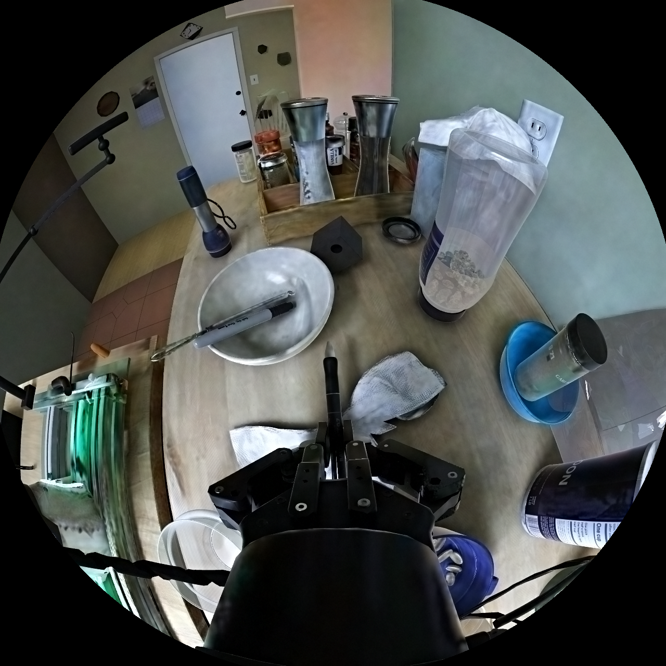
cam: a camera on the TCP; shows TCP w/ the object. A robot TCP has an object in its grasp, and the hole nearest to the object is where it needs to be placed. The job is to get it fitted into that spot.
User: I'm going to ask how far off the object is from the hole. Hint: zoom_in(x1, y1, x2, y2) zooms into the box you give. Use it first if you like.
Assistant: zoom_in(230, 230, 430, 430)
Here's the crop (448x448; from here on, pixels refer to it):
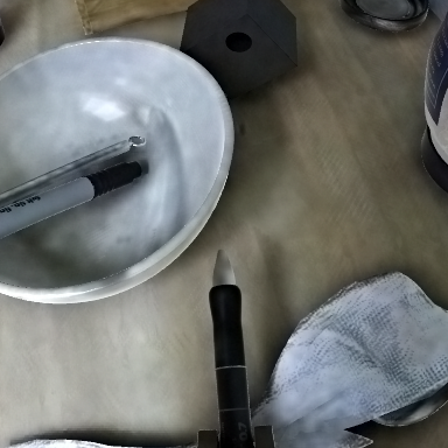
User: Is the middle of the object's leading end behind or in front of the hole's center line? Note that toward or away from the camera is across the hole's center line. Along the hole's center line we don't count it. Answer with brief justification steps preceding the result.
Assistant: Leading end at [221, 250], hole at [238, 42]
Gap along the axis ≈ 117.9 mm
Pushed straight in, it lands at [238, 45]
Its miss has a component of 3.6 px away from the viewer
Scale that way ≈ 1.47 px/mm
Offset = 3.6 / 1.47 = 2.4 mm
Answer: behind
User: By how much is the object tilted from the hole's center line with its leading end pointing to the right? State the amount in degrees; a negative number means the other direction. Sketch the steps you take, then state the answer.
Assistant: Leading end at [221, 250]
50 mm back along its center line: [231, 381]
If it were straight, that would be at [211, 378]
The difference has a component of 20.6 px to the right
At about 2.85 px/mm, that's 20.6 / 2.85 = 7.2 mm
Its rear end leans asin(7.2 / 50) = 8° that way, so its leading end points to the left
Answer: -8
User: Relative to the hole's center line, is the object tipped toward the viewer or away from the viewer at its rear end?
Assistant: away
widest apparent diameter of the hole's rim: 27 px
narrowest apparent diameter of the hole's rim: 20 px
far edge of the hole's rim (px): [238, 52]
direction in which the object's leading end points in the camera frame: [-0.08, -0.93, 0.37]
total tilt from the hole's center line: 11°
